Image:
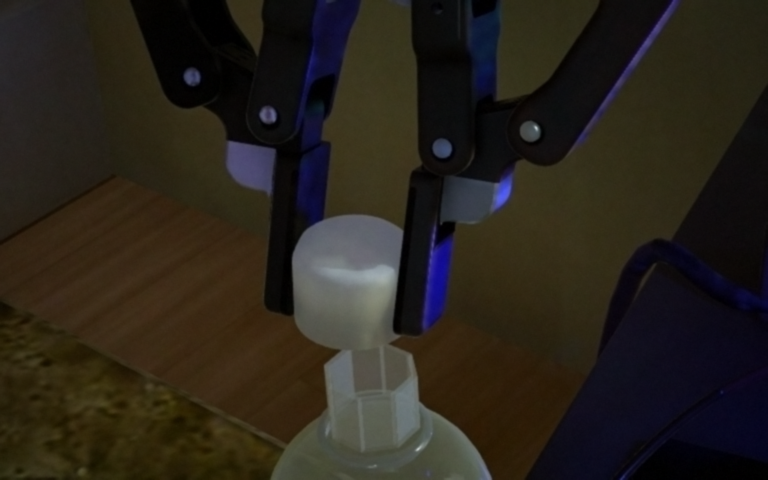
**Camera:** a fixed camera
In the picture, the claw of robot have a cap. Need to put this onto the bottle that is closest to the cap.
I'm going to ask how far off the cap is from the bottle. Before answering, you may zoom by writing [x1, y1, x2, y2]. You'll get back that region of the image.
[270, 190, 500, 420]
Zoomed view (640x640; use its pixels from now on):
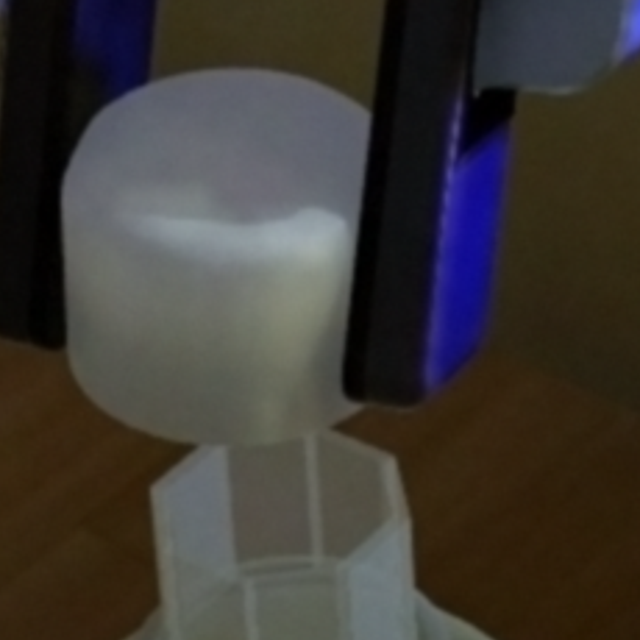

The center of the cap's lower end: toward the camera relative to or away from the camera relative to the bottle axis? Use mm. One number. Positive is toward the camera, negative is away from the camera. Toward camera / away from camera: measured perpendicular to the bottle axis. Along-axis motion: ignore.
-0.4

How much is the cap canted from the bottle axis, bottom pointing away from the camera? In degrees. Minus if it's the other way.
1

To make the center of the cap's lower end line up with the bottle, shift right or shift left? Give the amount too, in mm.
2.7 mm right

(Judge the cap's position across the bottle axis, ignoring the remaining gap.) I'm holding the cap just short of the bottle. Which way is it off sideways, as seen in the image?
Left.

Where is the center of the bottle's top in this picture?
(279, 502)

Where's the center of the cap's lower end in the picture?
(236, 342)

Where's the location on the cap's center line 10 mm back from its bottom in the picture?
(232, 244)

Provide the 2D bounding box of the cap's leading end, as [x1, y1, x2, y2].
[69, 243, 405, 448]

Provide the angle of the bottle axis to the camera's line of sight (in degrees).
52

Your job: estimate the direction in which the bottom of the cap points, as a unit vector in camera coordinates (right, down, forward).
[0.02, 0.82, 0.57]

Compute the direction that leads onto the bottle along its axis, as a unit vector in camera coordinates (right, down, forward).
[0.05, 0.83, 0.55]

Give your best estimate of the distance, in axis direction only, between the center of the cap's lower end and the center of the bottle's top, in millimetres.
16.7

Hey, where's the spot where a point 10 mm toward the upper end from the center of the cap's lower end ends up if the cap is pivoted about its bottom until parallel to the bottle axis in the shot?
(229, 243)

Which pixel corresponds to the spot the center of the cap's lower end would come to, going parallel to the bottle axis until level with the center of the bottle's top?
(247, 501)
